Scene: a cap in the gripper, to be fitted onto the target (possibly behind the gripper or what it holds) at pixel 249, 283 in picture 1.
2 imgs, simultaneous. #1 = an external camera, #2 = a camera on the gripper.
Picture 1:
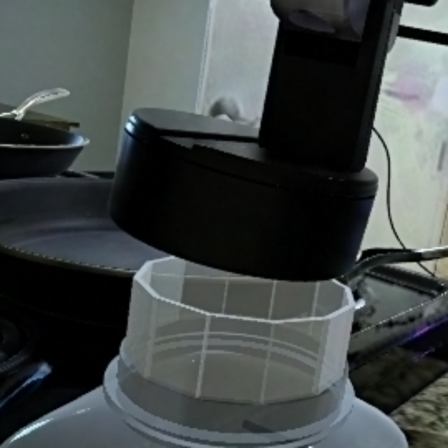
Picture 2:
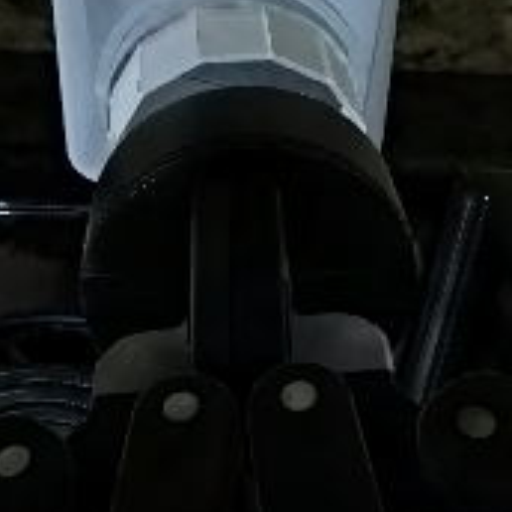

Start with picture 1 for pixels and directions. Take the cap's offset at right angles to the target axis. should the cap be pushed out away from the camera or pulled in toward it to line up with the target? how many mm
pulled in toward the camera, 2.5 mm
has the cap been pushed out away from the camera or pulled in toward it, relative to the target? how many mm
pushed out away from the camera, 2.5 mm
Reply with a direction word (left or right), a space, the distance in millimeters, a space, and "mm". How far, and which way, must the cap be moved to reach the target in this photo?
right 4.3 mm
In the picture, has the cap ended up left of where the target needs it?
Yes
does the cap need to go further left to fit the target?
no
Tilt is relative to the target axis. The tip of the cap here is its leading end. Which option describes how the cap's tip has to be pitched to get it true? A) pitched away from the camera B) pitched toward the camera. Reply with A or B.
B
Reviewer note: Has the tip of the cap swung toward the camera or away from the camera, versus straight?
The tip has swung 3° away from the camera.
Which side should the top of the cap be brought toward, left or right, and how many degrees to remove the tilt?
Left, 6°
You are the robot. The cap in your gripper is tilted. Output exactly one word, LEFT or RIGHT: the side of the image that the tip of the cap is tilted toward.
LEFT
